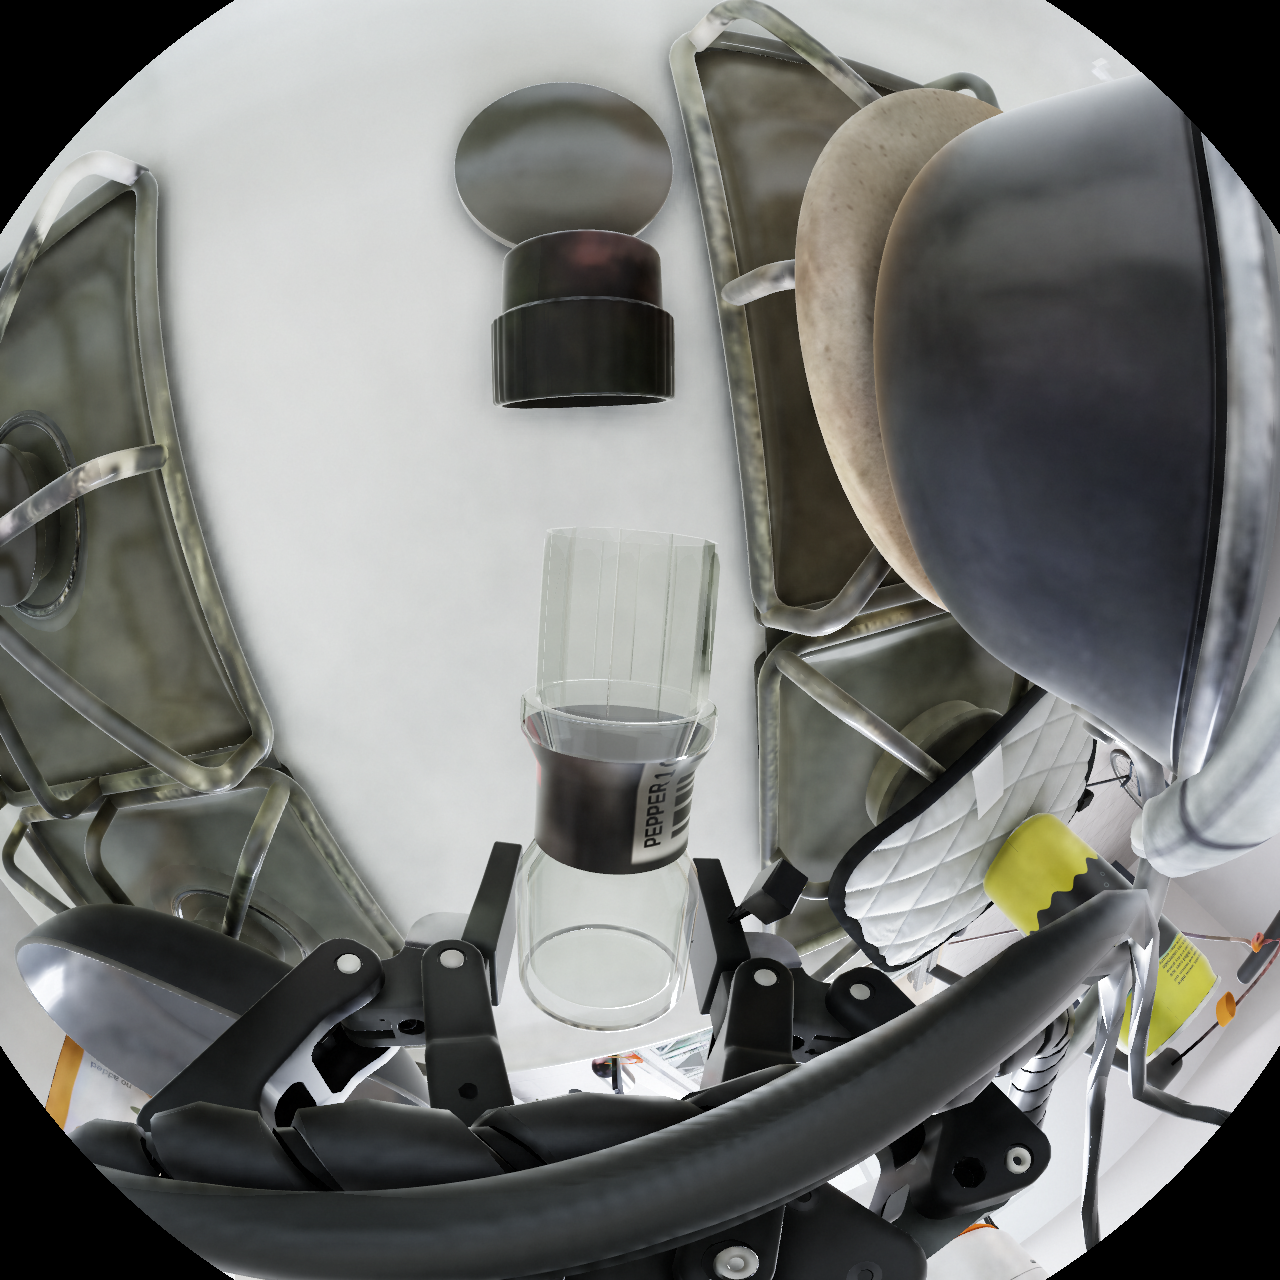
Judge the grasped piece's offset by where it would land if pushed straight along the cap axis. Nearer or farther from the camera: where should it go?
farther
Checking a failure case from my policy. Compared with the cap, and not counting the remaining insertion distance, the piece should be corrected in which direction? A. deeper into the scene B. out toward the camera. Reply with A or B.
A
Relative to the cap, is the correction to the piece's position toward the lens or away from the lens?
Away from the lens
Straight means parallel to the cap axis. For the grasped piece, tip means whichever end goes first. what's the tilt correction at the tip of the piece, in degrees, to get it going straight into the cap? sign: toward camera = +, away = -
+15°
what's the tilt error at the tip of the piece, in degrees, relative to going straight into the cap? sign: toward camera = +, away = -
-15°
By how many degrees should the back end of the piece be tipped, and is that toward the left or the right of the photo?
6°, toward the right.
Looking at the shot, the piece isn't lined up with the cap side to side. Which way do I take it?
Left
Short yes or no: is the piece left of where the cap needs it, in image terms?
No
